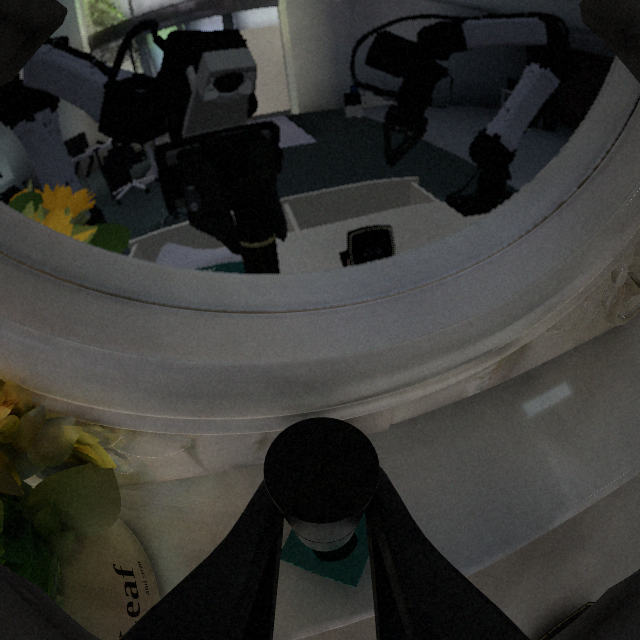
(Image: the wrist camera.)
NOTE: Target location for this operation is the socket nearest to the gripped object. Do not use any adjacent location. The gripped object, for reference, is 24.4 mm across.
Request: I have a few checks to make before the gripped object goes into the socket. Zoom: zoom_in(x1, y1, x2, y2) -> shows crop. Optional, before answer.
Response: zoom_in(240, 480, 370, 610)
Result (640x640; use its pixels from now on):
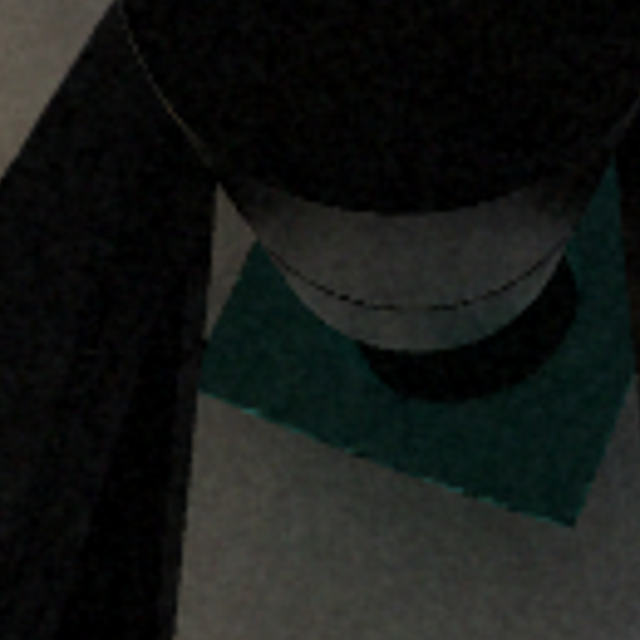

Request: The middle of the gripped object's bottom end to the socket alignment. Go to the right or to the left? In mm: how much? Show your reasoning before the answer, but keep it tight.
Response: Bottom at [418, 214], socket at [447, 276]
Gap along the axis ≈ 19.1 mm
Pushed straight in, it lands at [434, 245]
Its miss has a component of 12.6 px to the left
Scale that way ≈ 10.74 px/mm
Offset = 12.6 / 10.74 = 1.2 mm
Answer: right, 1.2 mm

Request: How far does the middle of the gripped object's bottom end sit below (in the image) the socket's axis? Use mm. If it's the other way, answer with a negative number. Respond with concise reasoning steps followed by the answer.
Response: Bottom at [418, 214], socket at [447, 276]
Gap along the axis ≈ 19.1 mm
Pushed straight in, it lands at [434, 245]
Its miss has a component of 31.6 px toward the top of the picture
Scale that way ≈ 9.93 px/mm
Offset = 31.6 / 9.93 = 3.2 mm
Answer: -3.2

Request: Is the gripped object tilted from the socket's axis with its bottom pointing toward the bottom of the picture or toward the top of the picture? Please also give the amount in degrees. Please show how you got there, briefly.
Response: Bottom at [418, 214]
50 mm back along its center line: [409, 72]
If it were straight, that would be at [347, 74]
The difference has a component of 1.4 px toward the top of the picture
At about 16.74 px/mm, that's 1.4 / 16.74 = 0.1 mm
Its top leans asin(0.1 / 50) = 0° that way
Answer: 0°

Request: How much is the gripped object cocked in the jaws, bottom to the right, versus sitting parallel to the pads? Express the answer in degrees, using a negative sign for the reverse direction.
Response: 0

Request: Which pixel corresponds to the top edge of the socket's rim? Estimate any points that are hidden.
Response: [445, 152]

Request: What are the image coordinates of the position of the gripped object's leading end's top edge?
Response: [417, 79]

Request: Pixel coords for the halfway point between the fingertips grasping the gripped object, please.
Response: [416, 2]

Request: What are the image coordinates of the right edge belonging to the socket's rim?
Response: [582, 270]

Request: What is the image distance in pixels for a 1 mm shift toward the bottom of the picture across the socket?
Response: 10.0

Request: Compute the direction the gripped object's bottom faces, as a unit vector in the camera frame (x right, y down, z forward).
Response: [0.02, 0.71, 0.70]

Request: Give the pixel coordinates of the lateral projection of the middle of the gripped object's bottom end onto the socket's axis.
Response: [432, 249]

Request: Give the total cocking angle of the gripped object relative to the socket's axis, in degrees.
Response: 4°
